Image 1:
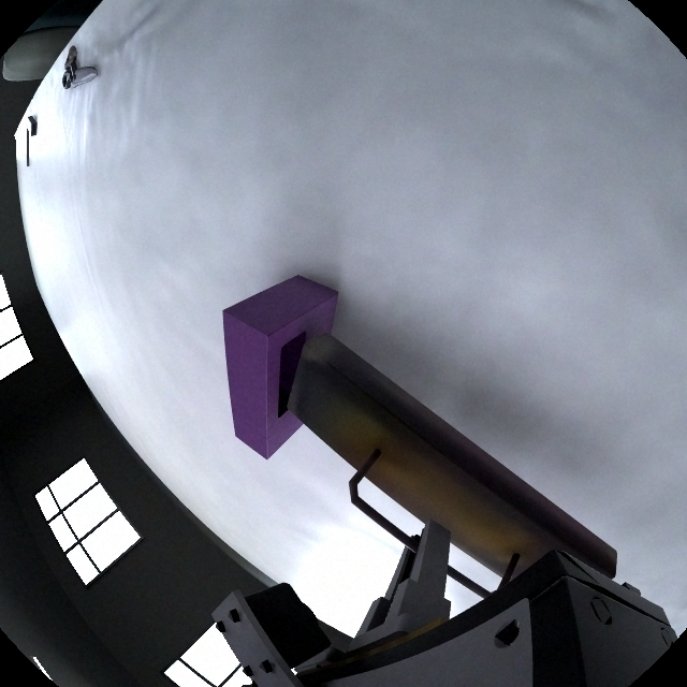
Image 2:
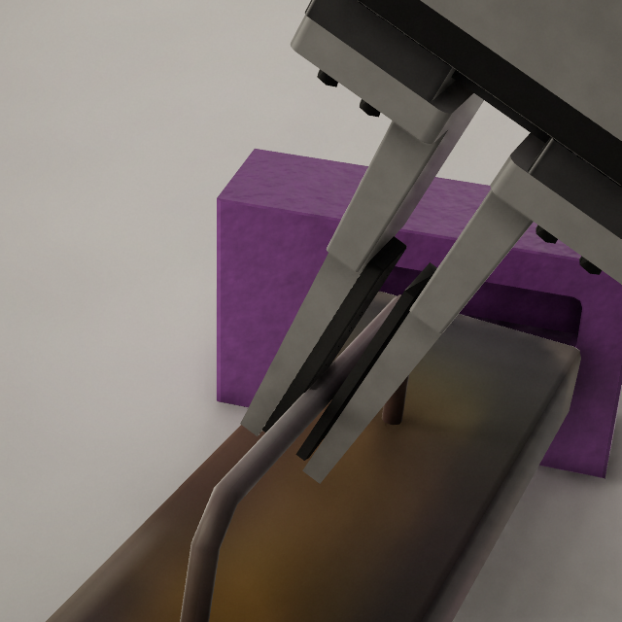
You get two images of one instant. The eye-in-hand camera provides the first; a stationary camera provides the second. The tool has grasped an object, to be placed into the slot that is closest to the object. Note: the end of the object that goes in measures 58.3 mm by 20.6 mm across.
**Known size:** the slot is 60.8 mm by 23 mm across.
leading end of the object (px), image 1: [304, 371]
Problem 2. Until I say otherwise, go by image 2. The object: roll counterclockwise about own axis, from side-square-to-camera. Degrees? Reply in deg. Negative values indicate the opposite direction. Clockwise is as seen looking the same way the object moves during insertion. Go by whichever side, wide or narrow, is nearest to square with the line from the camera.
23.1
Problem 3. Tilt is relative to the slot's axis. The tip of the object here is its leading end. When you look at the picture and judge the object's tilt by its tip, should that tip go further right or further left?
The tip should go further left.
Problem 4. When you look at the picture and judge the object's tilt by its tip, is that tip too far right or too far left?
The tip is too far right.
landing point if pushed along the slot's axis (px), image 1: [298, 367]
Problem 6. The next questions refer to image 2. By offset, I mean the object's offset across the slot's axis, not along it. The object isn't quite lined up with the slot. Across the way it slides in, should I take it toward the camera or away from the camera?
toward
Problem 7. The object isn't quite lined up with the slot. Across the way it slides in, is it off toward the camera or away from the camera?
away
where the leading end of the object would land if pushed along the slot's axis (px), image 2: [473, 340]
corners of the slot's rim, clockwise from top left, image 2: [355, 259], [583, 298], [572, 373], [350, 332]
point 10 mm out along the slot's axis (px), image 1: [303, 385]
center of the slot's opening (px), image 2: [463, 316]
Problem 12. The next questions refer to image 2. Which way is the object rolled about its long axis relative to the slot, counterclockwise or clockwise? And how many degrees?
clockwise, 3.0 degrees
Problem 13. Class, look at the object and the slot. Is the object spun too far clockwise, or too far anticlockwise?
clockwise
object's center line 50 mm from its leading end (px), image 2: [409, 430]
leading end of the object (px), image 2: [470, 349]
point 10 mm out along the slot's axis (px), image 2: [456, 335]
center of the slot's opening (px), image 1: [290, 377]
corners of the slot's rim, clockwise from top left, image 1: [281, 347], [306, 329], [298, 400], [277, 419]
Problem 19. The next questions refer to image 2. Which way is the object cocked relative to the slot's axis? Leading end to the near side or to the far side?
far side
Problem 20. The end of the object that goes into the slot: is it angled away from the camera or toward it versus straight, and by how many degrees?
Away from the camera, 6.1°
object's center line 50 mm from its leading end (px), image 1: [366, 423]
